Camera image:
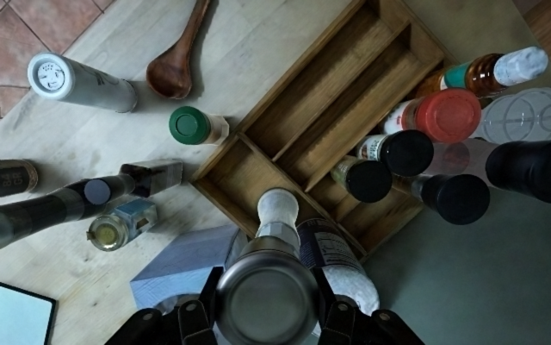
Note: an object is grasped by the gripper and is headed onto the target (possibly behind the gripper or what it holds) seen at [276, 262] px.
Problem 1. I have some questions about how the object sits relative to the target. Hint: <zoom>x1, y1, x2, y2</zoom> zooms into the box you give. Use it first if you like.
<zoom>200, 215, 330, 345</zoom>
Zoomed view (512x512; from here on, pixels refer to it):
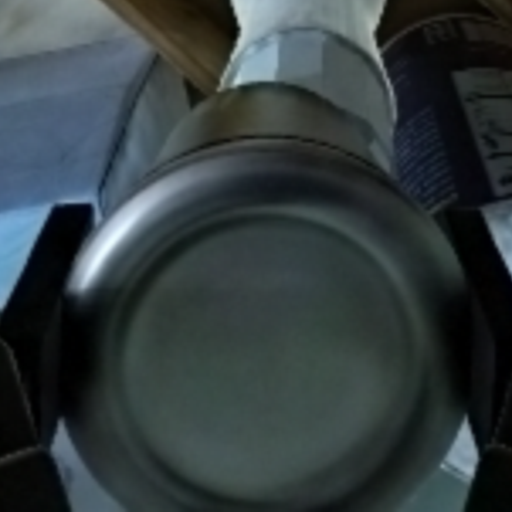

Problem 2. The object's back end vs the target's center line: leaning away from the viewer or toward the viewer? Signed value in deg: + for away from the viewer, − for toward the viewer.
-7

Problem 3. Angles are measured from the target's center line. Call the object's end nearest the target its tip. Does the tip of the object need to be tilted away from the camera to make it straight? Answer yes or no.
no

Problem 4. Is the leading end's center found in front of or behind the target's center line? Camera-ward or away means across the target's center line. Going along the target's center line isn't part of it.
in front

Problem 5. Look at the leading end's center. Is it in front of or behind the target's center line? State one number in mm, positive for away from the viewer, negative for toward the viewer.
-1.8

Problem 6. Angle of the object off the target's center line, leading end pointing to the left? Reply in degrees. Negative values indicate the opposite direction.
3

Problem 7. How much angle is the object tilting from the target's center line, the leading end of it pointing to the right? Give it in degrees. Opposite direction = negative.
-3

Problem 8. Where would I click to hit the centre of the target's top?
(303, 188)

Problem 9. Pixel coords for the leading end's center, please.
(265, 189)

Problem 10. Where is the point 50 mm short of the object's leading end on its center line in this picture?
(266, 322)

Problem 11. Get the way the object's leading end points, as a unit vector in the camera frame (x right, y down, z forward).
[-0.04, -0.03, 1.00]

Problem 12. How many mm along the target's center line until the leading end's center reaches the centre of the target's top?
4.6 mm

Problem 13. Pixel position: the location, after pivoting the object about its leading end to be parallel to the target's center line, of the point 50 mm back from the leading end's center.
(249, 355)

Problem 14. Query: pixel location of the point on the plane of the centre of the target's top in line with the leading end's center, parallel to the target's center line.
(267, 178)

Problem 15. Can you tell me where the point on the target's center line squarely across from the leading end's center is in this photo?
(303, 199)
